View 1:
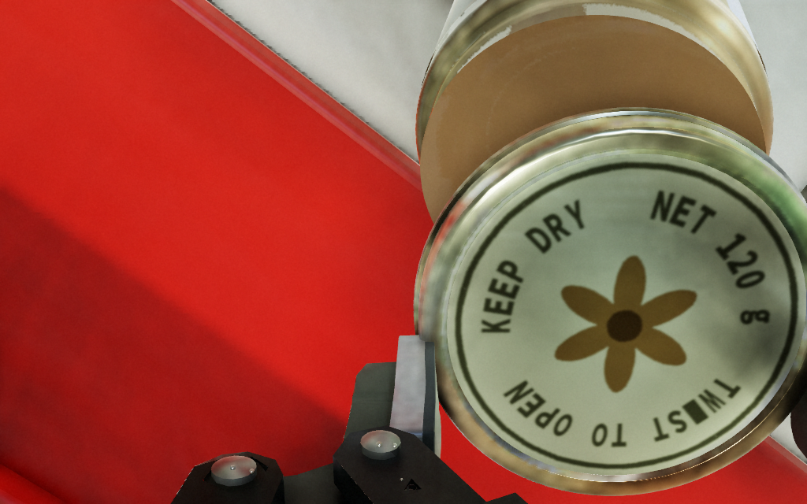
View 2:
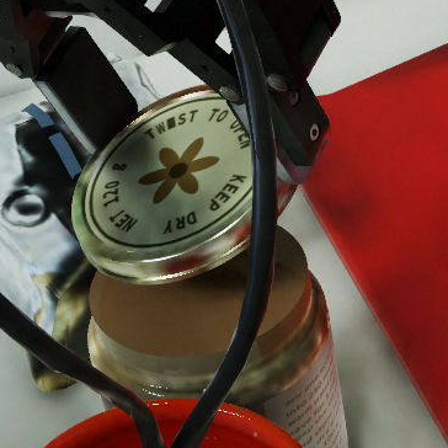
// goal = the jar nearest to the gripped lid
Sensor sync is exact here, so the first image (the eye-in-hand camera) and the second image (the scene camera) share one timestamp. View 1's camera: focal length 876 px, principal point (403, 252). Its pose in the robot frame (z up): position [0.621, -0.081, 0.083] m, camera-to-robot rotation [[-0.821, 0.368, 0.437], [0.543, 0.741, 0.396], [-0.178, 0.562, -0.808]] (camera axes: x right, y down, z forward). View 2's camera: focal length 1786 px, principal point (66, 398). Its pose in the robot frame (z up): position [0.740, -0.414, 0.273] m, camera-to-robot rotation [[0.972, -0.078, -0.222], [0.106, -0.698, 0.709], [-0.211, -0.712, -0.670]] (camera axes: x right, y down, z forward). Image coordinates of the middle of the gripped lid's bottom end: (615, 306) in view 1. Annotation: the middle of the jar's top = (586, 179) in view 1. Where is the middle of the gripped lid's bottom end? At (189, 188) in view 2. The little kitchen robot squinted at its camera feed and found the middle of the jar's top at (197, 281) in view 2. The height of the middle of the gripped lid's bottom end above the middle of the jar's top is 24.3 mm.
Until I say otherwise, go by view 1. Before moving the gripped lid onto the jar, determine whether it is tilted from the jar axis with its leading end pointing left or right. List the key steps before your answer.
Leading end at (615, 306)
10 mm back along its center line: (626, 330)
If it were straight, that would be at (616, 341)
The difference has a component of 10.5 px right
At about 5.95 px/mm, that's 10.5 / 5.95 = 1.8 mm
Its rear end leans asin(1.8 / 10) = 10° that way, so its leading end points left
So: Left

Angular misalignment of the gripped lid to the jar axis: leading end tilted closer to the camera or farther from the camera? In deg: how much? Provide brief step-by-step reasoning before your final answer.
Leading end at (615, 306)
10 mm back along its center line: (626, 330)
If it were straight, that would be at (616, 341)
The difference has a component of 9.7 px closer to the camera
At about 4.47 px/mm, that's 9.7 / 4.47 = 2.2 mm
Its rear end leans asin(2.2 / 10) = 13° that way, so its leading end points farther from the camera
So: Farther, 13 deg

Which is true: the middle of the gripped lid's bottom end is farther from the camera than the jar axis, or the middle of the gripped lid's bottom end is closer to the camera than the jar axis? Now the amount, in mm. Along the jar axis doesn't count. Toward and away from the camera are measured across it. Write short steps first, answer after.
View 1: leading end at (615, 306), jar at (586, 179)
View 2: leading end at (189, 188), jar at (197, 281)
Let g be the gap along the axis, d the offset away from view 1's camera, and s the offset to the right in view 1
s ≈ 5.3 mm
In view 1 it looks 23.3 mm out along the axis: 0.49 g + 0.87 d - 0.03 s = 23.3
In view 2 it looks 27.5 mm out along the axis: 0.77 g + 0.51 d + 0.38 s = 27.5
Solving: g = 24.3 mm, d = 13.3 mm
So: Farther, 13.3 mm
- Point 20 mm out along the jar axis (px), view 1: (585, 233)
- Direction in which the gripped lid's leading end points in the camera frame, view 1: [0.03, -0.36, 0.93]
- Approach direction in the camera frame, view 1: [0.18, -0.56, 0.81]
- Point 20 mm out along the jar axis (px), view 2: (186, 230)
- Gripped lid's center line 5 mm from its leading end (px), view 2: (182, 177)
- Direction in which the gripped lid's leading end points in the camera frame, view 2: [0.46, 0.58, 0.67]
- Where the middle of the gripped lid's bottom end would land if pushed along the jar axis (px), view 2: (202, 251)
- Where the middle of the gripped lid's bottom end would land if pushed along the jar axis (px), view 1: (613, 234)
